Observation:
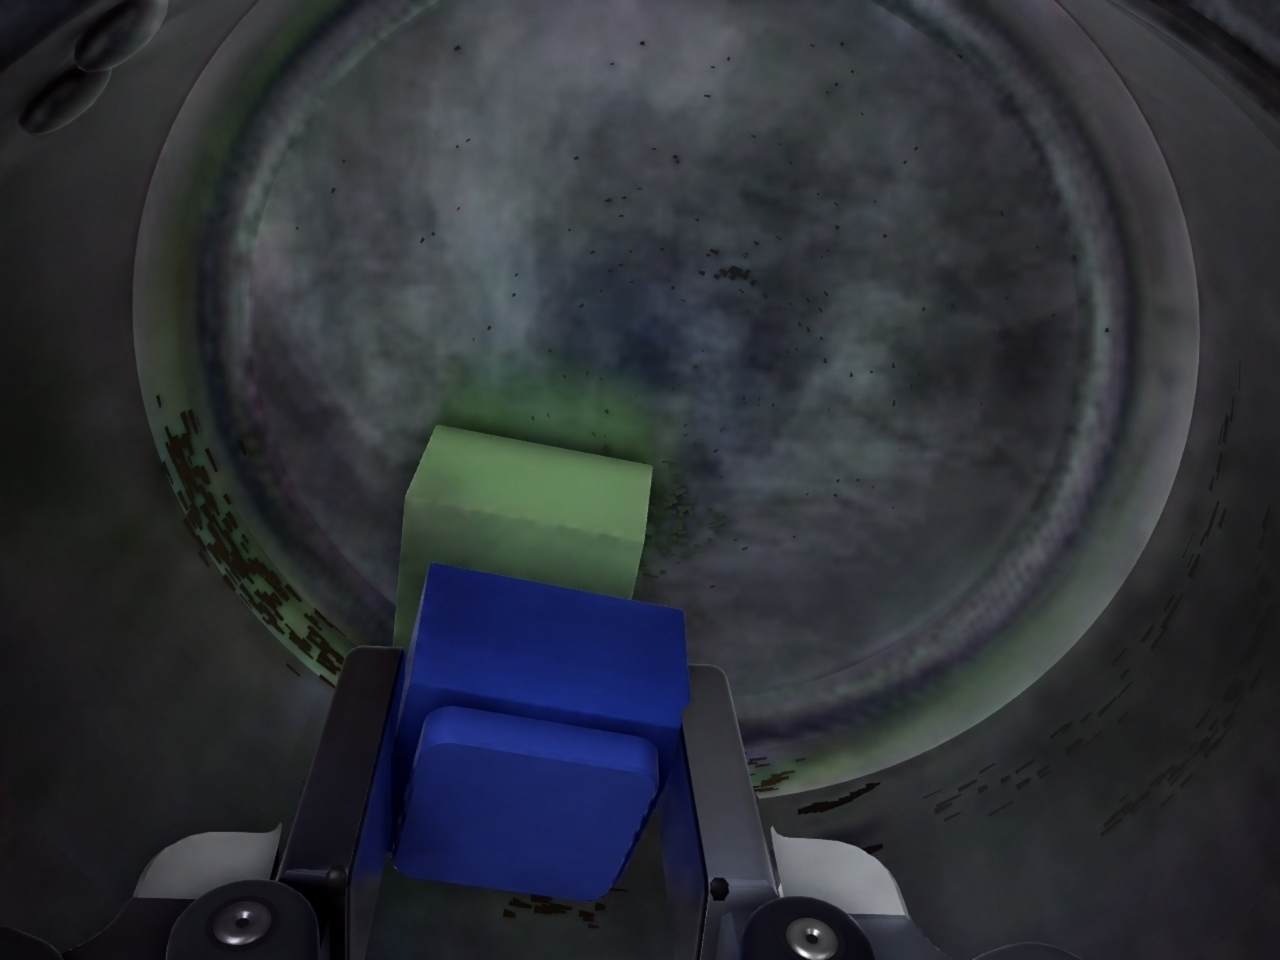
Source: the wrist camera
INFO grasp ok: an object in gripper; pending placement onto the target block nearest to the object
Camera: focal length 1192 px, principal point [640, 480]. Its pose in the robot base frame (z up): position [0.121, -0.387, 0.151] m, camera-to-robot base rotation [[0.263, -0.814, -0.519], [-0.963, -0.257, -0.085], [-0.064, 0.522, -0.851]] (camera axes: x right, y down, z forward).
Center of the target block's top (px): [510, 612]
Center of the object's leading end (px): [531, 670]
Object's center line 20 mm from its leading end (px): [522, 801]
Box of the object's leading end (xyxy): [389, 560, 684, 764]
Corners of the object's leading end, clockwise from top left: [430, 560], [684, 608], [616, 764], [389, 727]
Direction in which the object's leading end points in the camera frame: [-0.02, -0.63, 0.78]
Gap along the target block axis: 0.0110 m
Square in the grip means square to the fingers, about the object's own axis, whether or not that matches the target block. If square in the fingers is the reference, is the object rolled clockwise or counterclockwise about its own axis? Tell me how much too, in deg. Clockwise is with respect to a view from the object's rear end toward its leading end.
Clockwise, 10°
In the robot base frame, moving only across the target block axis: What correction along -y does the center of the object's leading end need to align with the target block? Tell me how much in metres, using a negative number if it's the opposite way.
-0.0043
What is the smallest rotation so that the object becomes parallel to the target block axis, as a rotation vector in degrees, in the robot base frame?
[-7, 6, 0]
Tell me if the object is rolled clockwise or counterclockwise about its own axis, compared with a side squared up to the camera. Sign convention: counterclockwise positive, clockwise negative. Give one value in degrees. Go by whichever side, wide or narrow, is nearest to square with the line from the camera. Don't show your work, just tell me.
-10
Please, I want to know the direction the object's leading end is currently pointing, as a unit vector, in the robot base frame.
[0.10, 0.12, -0.99]
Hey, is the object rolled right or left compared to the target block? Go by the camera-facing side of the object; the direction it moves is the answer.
Right
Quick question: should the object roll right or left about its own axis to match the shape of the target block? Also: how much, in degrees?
Left, 6°
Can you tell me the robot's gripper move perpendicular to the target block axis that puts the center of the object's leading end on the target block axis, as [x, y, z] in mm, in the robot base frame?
[-0.6, 4.3, 0.0]
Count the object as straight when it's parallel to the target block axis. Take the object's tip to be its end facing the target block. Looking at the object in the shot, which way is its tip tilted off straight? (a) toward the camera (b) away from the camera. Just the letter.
a
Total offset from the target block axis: 0.0044 m
